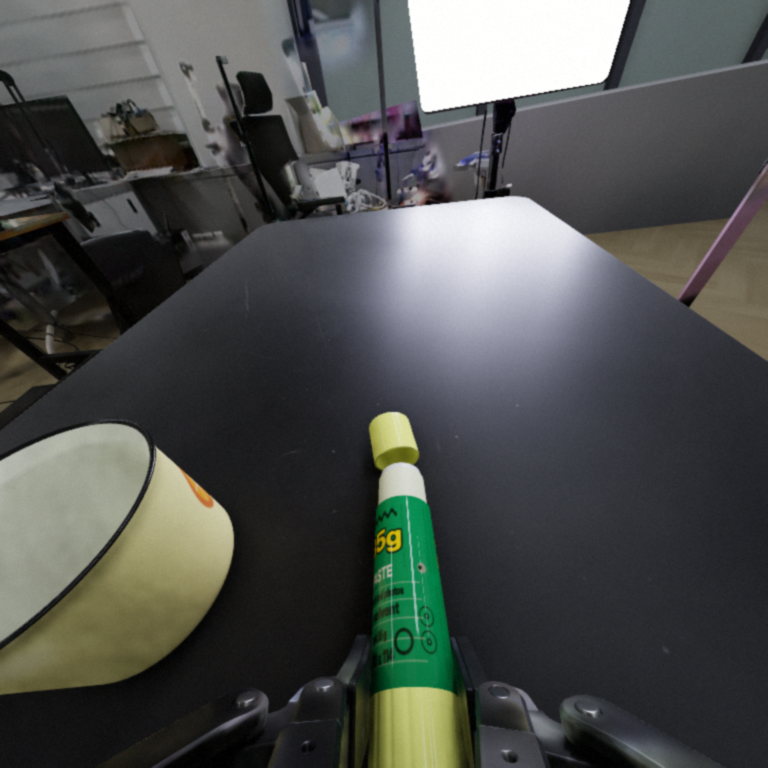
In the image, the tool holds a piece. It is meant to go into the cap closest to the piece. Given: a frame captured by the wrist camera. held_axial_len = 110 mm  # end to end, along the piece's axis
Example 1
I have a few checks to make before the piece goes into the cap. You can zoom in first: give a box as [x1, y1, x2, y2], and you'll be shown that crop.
[230, 420, 490, 680]
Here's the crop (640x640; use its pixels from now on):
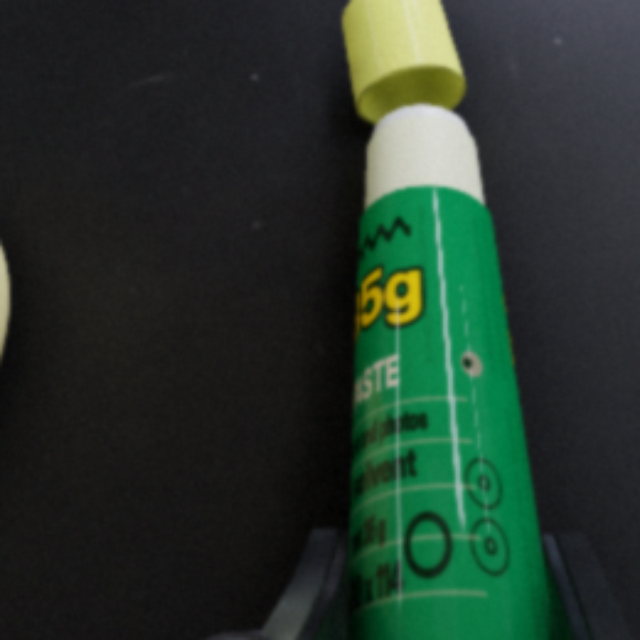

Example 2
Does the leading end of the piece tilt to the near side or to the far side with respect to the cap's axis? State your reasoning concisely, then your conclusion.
If it were straight, the piece would be seen about 62° from end-on
It's seen about 49° from end-on
Its back end leans 62 - 49 = 13° to the near side, so its leading end points to the far side
Answer: Far side

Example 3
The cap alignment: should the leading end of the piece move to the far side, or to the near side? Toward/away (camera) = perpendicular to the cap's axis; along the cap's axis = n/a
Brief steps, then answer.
Leading end at (420, 137), cap at (411, 98)
Gap along the axis ≈ 12.7 mm
Pushed straight in, it lands at (410, 94)
Its miss has a component of 4.1 px to the near side
Scale that way ≈ 1.98 px/mm
Offset = 4.1 / 1.98 = 2.1 mm
Answer: Far side

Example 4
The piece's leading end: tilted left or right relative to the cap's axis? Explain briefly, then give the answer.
Leading end at (420, 137)
50 mm back along its center line: (432, 347)
If it were straight, that would be at (473, 364)
The difference has a component of 35.1 px left
At about 5.11 px/mm, that's 35.1 / 5.11 = 6.9 mm
Its back end leans asin(6.9 / 50) = 8° that way, so its leading end points right
Answer: Right
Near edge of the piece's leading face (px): (414, 103)
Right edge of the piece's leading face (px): (469, 131)
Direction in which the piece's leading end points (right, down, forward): [0.00, -0.52, 0.86]
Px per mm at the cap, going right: 3.7
